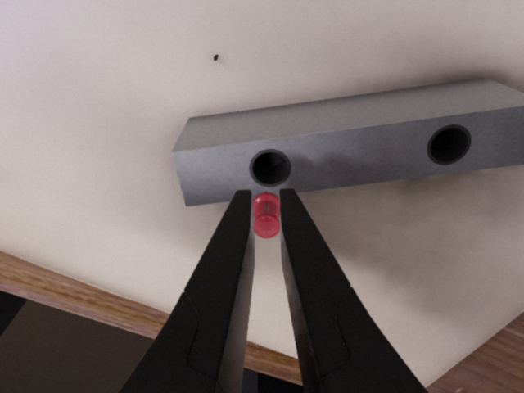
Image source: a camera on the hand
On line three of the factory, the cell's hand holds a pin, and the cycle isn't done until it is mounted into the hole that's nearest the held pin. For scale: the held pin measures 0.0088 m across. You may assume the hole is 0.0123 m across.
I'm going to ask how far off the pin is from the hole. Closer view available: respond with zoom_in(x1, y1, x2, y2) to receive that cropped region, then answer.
zoom_in(190, 110, 330, 250)
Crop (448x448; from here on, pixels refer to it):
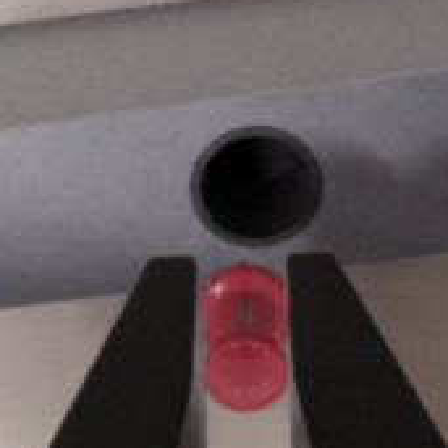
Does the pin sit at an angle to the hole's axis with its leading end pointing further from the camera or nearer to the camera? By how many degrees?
5° further
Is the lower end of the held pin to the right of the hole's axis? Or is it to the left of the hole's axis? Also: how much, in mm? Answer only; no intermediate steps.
1.8 mm left
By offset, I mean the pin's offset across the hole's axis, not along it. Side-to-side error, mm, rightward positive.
-1.8 mm
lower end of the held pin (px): (243, 258)
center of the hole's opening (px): (256, 188)
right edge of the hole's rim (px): (312, 185)
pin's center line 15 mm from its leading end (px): (244, 324)
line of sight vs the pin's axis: 23°
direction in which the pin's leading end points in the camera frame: [0.00, -0.40, 0.92]
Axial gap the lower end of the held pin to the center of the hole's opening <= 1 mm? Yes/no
no
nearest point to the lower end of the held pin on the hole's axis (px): (260, 250)
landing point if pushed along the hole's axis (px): (240, 195)
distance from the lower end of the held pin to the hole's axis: 1.9 mm
